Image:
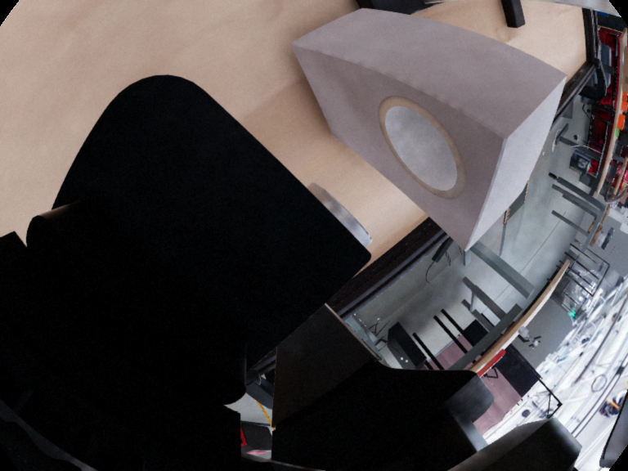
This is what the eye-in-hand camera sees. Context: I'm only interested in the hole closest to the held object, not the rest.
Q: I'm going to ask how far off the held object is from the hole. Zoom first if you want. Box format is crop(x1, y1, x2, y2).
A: crop(220, 20, 490, 290)
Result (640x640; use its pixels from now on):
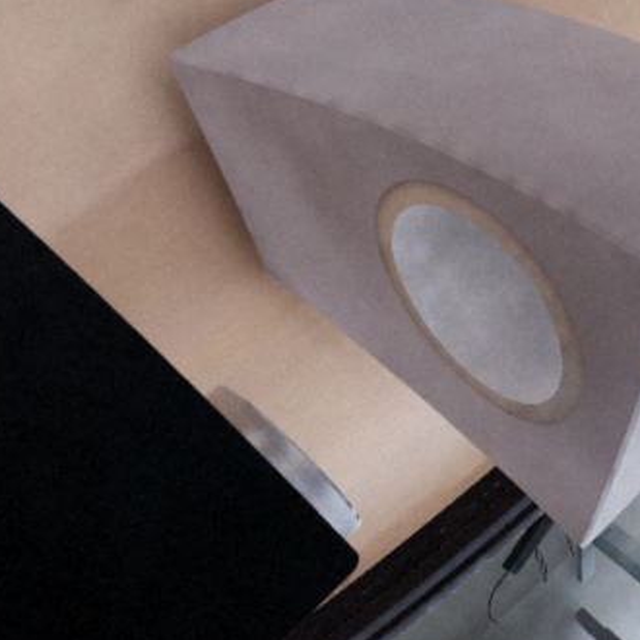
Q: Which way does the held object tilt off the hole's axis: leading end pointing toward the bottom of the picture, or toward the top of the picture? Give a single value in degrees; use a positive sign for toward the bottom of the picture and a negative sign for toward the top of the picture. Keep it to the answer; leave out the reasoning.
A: -8
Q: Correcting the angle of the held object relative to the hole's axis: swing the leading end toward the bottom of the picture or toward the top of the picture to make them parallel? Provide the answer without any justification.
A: down
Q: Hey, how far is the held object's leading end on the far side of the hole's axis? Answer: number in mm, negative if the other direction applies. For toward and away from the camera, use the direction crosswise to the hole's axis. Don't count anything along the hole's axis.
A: 15.8
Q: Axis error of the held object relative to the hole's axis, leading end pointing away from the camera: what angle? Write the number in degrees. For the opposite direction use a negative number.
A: 0
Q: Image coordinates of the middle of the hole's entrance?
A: (471, 308)
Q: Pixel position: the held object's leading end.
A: (289, 454)
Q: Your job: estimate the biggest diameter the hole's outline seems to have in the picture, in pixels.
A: 238 px
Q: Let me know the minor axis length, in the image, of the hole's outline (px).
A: 110 px
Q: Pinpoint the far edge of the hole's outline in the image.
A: (435, 336)
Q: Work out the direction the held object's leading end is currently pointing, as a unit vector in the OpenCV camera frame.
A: [0.70, -0.71, -0.03]
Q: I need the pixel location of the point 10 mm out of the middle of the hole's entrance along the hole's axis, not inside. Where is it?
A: (419, 348)
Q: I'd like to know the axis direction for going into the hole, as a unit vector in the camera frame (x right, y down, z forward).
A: [0.79, -0.62, -0.02]
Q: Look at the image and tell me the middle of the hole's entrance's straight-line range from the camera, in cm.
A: 8.6 cm
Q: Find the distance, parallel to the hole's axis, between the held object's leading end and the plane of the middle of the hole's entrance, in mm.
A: 30.3 mm
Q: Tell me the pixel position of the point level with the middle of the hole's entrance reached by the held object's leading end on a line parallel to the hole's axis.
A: (437, 339)
